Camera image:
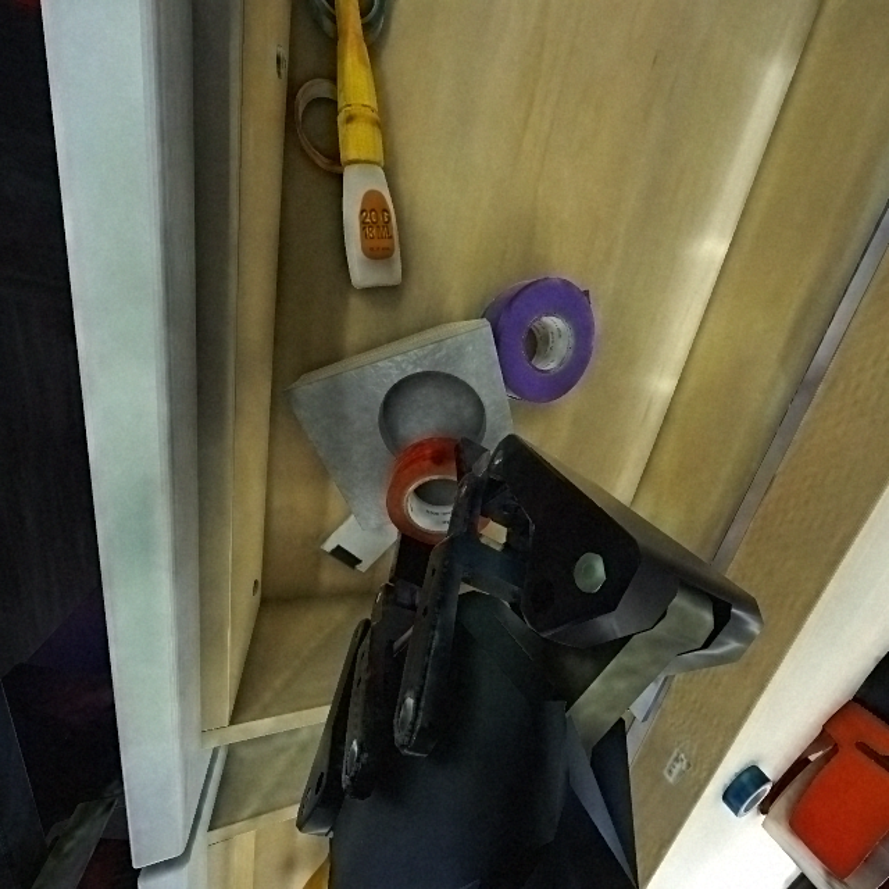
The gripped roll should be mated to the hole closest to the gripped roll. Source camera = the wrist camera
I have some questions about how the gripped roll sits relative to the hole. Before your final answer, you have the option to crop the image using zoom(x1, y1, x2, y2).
zoom(260, 330, 550, 620)
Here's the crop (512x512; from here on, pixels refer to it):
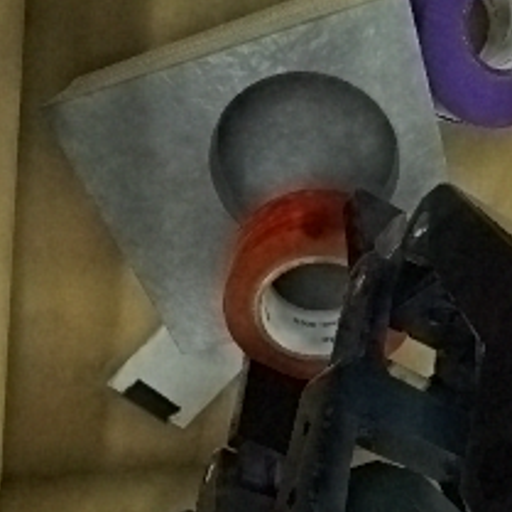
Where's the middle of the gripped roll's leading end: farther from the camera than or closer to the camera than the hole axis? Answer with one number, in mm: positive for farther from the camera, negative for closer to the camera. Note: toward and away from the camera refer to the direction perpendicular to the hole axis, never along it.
29.4
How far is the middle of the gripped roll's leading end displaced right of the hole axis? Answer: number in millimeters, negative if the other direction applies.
6.4
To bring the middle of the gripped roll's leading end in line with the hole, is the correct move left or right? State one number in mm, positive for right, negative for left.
-6.4
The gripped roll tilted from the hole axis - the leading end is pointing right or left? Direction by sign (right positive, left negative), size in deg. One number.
0
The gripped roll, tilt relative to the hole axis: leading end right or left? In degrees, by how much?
0°
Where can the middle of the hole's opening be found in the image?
(303, 167)
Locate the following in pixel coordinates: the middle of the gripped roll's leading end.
(320, 267)
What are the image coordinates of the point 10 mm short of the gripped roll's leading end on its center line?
(319, 288)
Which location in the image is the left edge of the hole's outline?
(206, 161)
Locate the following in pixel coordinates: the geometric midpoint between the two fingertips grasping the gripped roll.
(327, 277)
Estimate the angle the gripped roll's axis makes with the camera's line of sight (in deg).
36
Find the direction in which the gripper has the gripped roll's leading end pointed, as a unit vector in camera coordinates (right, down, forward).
[0.00, -0.49, 0.87]
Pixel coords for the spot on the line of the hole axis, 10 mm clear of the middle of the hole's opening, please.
(302, 183)
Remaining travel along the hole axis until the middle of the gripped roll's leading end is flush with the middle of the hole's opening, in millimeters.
5.1 mm
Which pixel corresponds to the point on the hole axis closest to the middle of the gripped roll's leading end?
(302, 175)
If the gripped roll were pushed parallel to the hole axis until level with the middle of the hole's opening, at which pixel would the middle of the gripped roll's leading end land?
(320, 257)
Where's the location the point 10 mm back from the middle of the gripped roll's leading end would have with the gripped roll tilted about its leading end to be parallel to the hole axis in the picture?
(319, 288)
